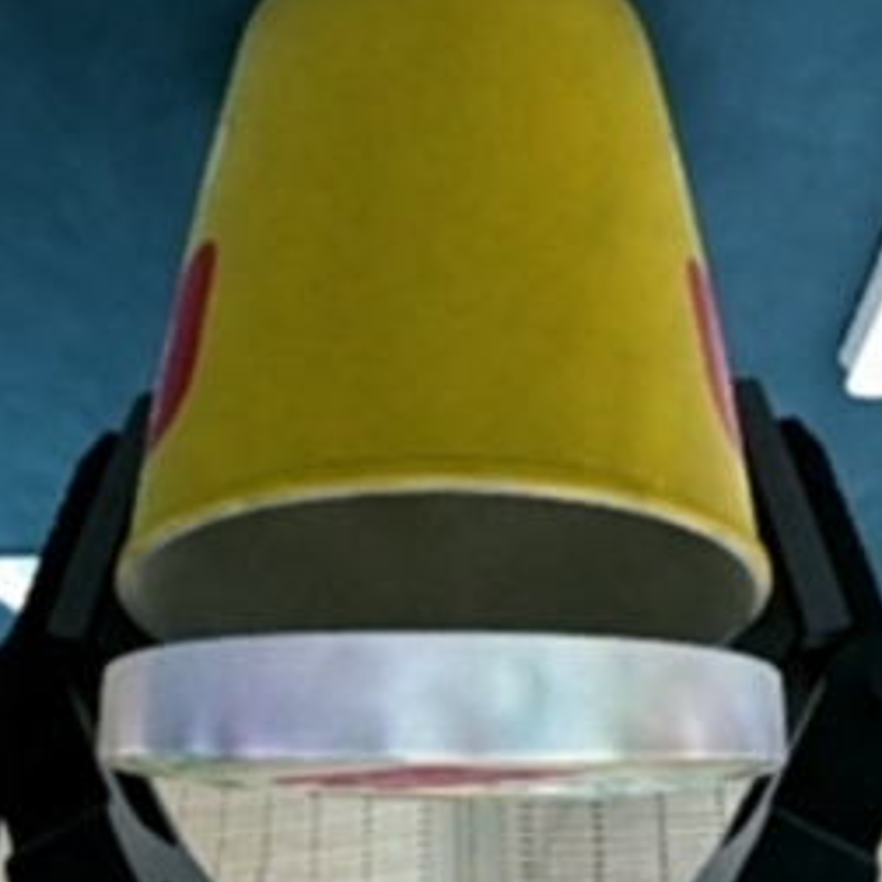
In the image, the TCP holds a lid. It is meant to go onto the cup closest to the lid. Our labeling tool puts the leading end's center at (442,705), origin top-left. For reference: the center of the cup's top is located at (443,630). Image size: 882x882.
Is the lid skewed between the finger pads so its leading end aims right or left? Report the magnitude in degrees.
0.2° right
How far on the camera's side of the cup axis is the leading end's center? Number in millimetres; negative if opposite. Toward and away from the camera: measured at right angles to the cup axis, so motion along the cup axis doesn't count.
-5.6
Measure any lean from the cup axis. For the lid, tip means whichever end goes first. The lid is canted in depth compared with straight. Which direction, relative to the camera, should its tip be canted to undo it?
Away from the camera
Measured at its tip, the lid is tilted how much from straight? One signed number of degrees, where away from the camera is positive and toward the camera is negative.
-4.7°
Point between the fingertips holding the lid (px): (447,411)
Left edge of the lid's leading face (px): (125,691)
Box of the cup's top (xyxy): [115, 485, 772, 701]
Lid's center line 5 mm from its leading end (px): (442,750)
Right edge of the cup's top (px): (756,623)
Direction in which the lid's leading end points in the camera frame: [0.01, -0.90, 0.43]
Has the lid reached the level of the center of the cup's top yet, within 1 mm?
No
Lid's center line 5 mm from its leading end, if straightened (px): (442,750)
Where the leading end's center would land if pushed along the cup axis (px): (442,645)
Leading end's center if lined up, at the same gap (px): (443,692)
